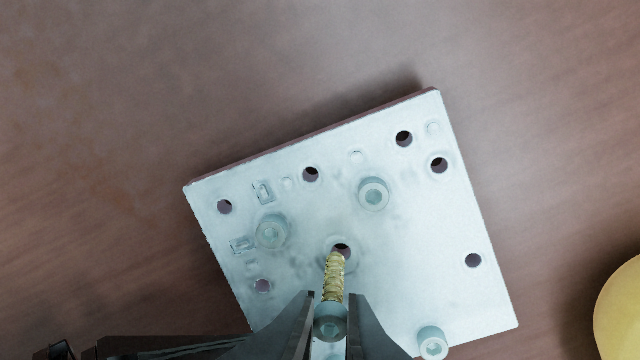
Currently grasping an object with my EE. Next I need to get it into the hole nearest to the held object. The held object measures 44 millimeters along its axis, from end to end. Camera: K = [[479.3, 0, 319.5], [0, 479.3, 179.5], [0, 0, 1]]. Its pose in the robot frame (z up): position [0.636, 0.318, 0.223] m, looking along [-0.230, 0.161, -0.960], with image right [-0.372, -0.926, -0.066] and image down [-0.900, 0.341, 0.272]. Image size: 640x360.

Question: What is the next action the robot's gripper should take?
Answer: Swing the object's rear end 9° to the near side, pivoting on its leading end. Move the object 2.1 mm right and 1.6 mm to the near side. Then slide it straight in.
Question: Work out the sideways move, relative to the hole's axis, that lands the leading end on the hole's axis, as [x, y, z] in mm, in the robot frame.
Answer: [0.5, -2.6, 0.0]
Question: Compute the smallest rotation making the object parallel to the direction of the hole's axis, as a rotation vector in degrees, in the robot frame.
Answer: [4, 8, 0]
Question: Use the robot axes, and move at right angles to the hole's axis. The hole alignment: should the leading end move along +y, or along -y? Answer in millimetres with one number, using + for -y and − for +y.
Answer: 2.6
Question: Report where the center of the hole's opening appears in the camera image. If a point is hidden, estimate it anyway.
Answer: (340, 252)
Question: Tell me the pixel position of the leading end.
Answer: (335, 257)
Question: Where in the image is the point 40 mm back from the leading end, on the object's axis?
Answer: (329, 323)
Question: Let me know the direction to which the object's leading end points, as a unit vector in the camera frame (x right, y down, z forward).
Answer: [0.08, -0.42, 0.91]
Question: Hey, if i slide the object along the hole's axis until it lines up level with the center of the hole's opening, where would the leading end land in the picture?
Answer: (335, 255)
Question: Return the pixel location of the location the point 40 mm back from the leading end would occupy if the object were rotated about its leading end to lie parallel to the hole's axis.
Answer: (331, 307)
